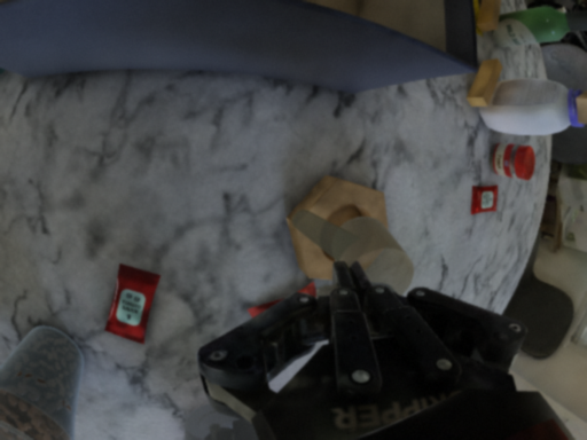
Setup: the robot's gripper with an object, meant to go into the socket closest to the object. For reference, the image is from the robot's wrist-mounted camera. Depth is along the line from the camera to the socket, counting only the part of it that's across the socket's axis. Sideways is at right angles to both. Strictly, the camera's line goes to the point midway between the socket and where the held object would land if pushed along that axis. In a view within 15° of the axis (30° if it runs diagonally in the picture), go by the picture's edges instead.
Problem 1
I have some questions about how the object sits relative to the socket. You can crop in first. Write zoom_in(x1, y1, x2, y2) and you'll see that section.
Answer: zoom_in(290, 150, 430, 290)
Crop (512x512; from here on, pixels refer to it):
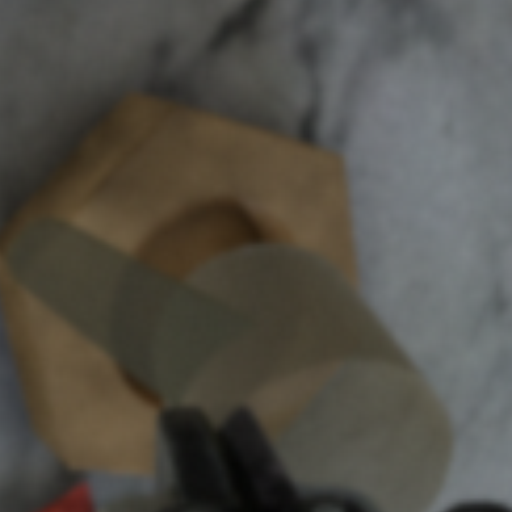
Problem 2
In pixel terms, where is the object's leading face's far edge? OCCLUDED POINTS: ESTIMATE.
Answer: (328, 384)
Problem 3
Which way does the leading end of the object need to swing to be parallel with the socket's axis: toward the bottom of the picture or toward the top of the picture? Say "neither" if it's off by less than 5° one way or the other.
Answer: Down
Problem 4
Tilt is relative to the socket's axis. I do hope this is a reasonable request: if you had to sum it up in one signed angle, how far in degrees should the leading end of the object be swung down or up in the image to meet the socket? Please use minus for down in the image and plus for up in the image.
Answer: -17°
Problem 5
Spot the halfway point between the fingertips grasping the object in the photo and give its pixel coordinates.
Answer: (200, 458)
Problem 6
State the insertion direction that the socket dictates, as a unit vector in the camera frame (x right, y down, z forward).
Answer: [-0.34, -0.25, 0.91]
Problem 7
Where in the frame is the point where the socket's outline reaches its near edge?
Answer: (127, 260)
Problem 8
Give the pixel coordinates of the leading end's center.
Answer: (256, 336)
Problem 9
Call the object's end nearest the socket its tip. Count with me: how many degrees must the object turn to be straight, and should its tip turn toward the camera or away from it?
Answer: 10 degrees, toward the camera.
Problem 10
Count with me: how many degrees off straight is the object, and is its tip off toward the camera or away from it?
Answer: 10 degrees, away from the camera.
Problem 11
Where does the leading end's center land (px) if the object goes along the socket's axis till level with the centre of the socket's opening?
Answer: (210, 310)
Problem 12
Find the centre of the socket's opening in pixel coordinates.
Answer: (212, 309)
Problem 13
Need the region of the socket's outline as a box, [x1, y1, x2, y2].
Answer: [109, 197, 305, 414]
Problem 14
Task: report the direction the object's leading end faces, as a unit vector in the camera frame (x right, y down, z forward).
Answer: [-0.05, -0.42, 0.90]
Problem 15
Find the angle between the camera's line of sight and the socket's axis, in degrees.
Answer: 36
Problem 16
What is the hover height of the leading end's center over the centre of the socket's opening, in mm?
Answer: 18.3
